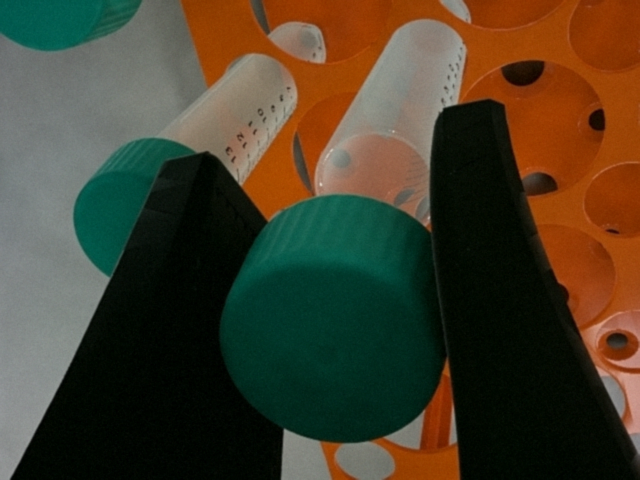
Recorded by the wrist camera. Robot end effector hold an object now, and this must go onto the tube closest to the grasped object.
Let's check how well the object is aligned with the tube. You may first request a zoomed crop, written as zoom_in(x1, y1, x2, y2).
zoom_in(210, 70, 560, 420)
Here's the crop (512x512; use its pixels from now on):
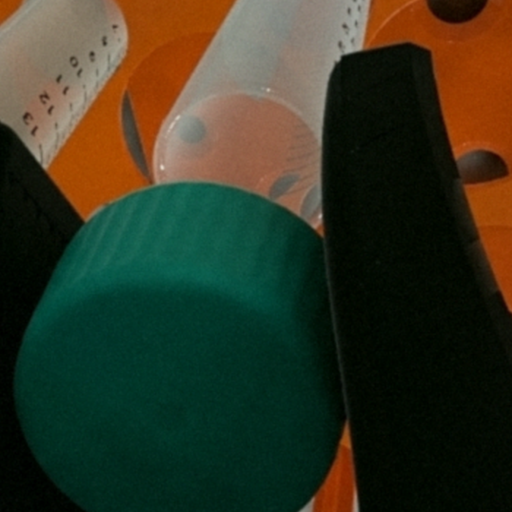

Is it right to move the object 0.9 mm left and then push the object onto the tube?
Not yet. Swing the object's tail end 4 degrees away from the camera, pivoting on its leading end. Then make that move, and push it straight on.

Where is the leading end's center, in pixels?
(203,325)

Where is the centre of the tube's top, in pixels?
(244,171)

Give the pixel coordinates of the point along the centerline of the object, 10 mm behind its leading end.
(174,407)

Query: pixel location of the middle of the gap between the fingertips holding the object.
(193,152)

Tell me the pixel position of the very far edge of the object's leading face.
(161,444)

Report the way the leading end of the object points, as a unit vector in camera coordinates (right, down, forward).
[0.21, -0.43, 0.88]

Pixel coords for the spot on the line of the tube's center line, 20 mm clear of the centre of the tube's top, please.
(202,289)

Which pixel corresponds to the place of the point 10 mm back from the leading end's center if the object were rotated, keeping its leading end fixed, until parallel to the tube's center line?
(173,415)

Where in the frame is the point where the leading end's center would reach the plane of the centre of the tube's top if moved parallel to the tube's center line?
(254,174)
